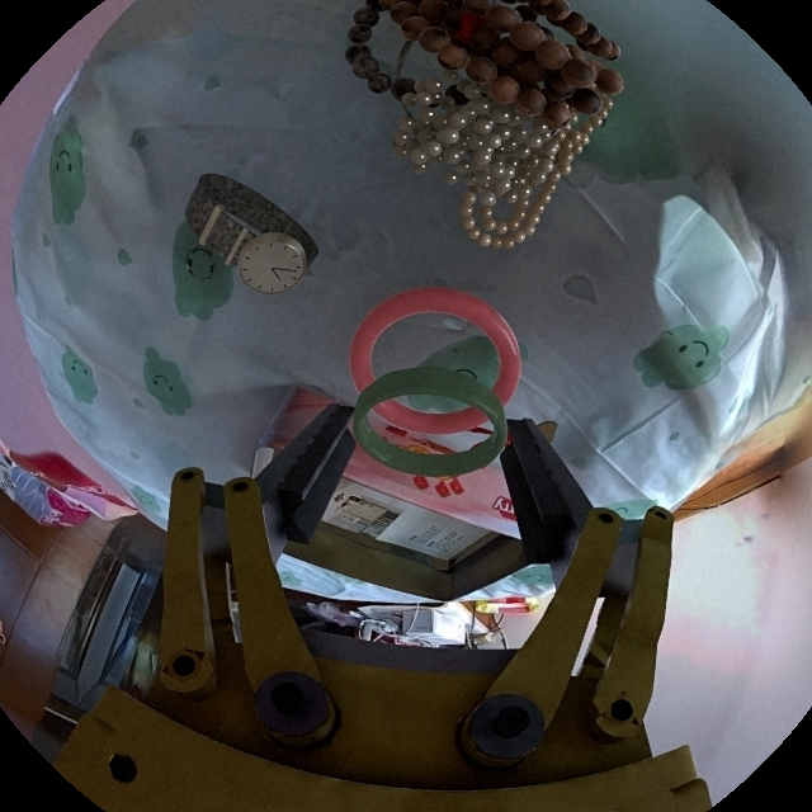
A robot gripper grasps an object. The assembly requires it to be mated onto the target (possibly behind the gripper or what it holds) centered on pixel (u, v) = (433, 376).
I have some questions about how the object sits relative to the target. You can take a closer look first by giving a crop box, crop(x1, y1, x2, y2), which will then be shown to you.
crop(300, 250, 590, 540)
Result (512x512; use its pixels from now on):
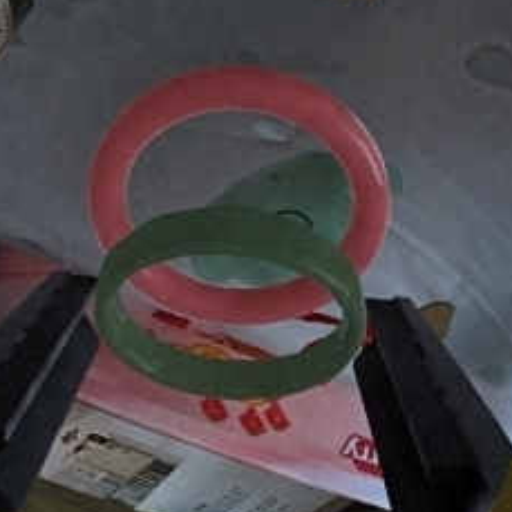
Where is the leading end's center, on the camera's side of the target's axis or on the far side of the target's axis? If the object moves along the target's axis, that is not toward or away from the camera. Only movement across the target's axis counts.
Far side
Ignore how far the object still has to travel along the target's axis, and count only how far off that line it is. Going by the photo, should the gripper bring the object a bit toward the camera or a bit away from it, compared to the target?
A bit toward the camera, 10.5 mm.
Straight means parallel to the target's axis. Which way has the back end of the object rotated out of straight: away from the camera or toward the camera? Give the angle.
Away from the camera, 10°
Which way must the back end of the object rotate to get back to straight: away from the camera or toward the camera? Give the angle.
Toward the camera, 10°
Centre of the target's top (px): [236, 223]
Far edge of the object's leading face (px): [225, 364]
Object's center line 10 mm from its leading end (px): [228, 328]
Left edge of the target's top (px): [89, 211]
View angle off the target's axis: 36°
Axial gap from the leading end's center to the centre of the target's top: 18.4 mm
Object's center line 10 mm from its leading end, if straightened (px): [229, 324]
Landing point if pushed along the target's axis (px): [235, 253]
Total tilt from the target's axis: 10°
